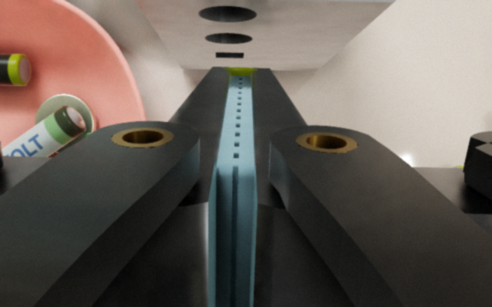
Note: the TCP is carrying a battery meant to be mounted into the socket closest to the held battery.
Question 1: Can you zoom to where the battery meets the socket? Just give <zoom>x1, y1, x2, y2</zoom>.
<zoom>150, 0, 280, 130</zoom>
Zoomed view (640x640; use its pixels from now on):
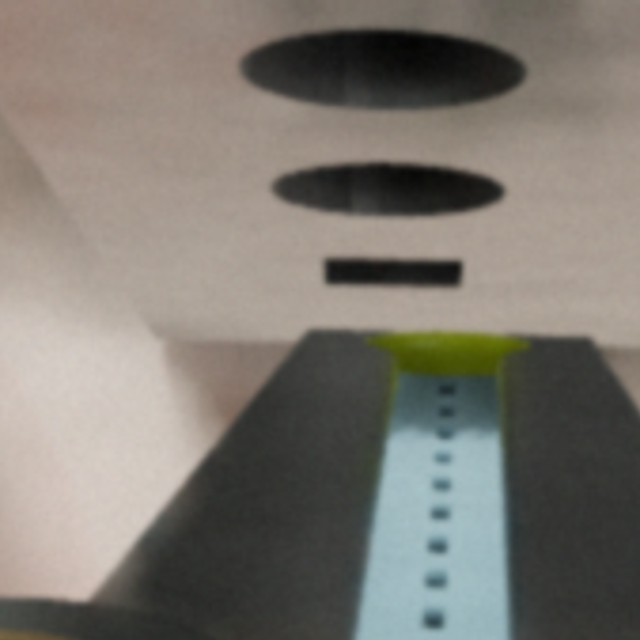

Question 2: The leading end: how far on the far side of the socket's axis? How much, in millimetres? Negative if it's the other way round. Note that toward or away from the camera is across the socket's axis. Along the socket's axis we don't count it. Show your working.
Leading end at [446, 346], socket at [388, 191]
Gap along the axis ≈ 8.3 mm
Pushed straight in, it lands at [447, 175]
Its miss has a component of 16.6 px closer to the camera
Scale that way ≈ 4.67 px/mm
Offset = 16.6 / 4.67 = 3.6 mm
Answer: -3.6
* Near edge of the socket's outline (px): [387, 163]
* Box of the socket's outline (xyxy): [270, 163, 505, 216]
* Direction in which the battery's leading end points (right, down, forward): [0.01, -1.00, 0.00]
